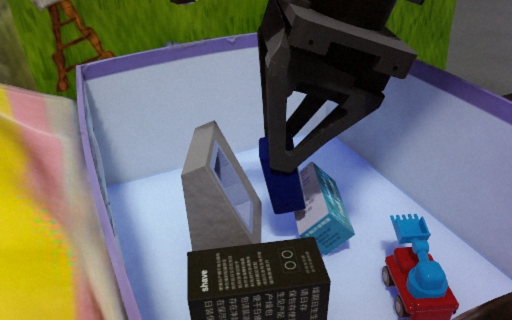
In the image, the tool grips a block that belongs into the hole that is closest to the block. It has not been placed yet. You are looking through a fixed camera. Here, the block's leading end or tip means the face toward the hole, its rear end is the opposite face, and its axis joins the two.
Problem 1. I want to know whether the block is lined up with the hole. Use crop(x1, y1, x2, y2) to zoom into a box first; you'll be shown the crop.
crop(170, 100, 330, 260)
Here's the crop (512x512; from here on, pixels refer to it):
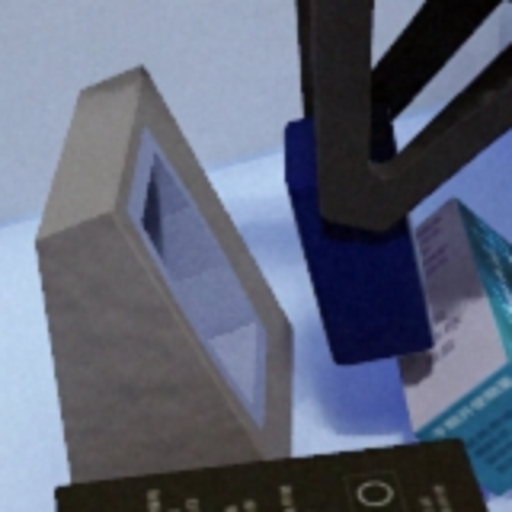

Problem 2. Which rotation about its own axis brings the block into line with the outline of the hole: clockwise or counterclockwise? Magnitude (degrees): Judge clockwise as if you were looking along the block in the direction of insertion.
Clockwise, 2.2 deg

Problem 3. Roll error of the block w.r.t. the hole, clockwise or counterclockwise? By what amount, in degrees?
Counterclockwise, 2.2 deg

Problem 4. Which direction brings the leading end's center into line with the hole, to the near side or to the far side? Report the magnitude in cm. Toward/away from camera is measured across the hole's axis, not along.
Hard to tell from this view: somewhere between 0.40 cm to the near side and 0.60 cm to the far side. A closer look or another angle would help.

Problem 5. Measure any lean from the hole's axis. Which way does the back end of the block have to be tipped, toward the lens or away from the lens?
Toward the lens

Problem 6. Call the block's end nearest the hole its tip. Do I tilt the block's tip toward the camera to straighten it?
No.

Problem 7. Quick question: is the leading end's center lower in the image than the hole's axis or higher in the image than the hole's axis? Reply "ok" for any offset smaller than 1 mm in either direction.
Lower

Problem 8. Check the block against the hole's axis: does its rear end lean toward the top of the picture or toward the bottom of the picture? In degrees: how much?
Down, 9.5 deg

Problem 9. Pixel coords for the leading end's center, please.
(308, 246)

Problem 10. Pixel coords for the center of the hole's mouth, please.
(203, 278)

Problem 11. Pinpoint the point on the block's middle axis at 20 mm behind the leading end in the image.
(396, 229)

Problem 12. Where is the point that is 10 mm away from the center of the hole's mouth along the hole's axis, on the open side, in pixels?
(243, 263)

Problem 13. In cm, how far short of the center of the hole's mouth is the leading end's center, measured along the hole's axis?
2.48 cm

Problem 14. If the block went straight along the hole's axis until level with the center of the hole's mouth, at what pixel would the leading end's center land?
(207, 284)
